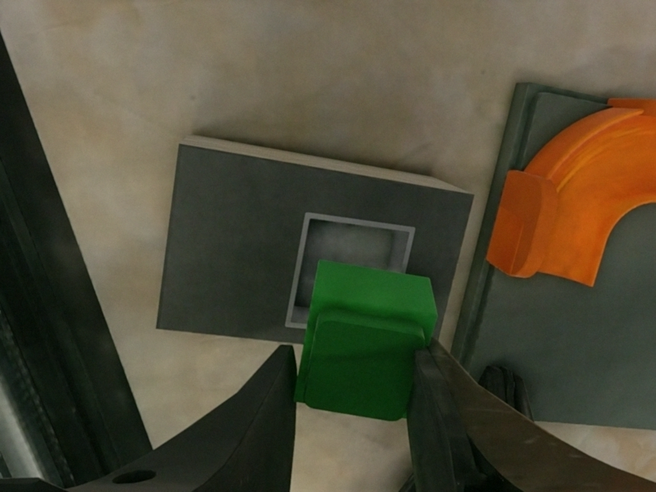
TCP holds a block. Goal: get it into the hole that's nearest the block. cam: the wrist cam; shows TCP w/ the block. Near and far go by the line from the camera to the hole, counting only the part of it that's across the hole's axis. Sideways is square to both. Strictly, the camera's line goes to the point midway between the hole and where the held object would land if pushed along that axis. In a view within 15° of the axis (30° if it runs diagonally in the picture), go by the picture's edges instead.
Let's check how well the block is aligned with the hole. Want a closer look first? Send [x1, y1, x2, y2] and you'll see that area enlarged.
[210, 170, 490, 450]
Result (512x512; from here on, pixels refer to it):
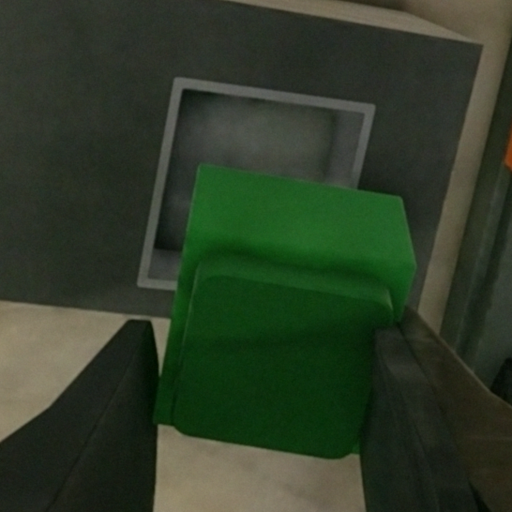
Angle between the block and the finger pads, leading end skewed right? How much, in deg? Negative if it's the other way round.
0
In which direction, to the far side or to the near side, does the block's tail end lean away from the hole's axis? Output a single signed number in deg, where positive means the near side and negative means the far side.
-3
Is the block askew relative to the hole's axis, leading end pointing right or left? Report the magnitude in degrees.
15° right
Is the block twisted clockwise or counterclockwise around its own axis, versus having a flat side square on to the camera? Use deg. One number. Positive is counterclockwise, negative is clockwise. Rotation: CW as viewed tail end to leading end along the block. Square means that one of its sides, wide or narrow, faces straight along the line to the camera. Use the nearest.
-12
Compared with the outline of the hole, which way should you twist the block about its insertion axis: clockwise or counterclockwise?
Twist it clockwise.
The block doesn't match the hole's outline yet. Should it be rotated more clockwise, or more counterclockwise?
It should be rotated more clockwise.
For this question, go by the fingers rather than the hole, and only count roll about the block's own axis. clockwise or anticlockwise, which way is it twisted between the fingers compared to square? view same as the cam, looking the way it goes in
clockwise
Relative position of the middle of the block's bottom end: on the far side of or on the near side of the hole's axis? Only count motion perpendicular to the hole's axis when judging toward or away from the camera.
Far side
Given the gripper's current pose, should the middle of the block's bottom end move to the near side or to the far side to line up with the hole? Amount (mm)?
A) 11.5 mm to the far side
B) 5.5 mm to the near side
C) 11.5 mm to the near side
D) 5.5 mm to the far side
B
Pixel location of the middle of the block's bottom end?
(279, 270)
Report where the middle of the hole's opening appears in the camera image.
(255, 196)
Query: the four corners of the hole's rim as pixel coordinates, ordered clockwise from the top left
(182, 85), (365, 113), (323, 298), (147, 278)
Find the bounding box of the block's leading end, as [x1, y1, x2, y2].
[166, 159, 401, 371]
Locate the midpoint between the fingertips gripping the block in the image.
(270, 299)
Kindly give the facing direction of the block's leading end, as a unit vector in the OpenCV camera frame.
[0.04, -0.42, 0.91]
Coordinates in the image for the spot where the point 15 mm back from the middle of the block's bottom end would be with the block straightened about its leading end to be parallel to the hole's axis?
(303, 311)
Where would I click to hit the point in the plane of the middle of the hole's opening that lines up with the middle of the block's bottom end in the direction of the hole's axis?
(256, 231)
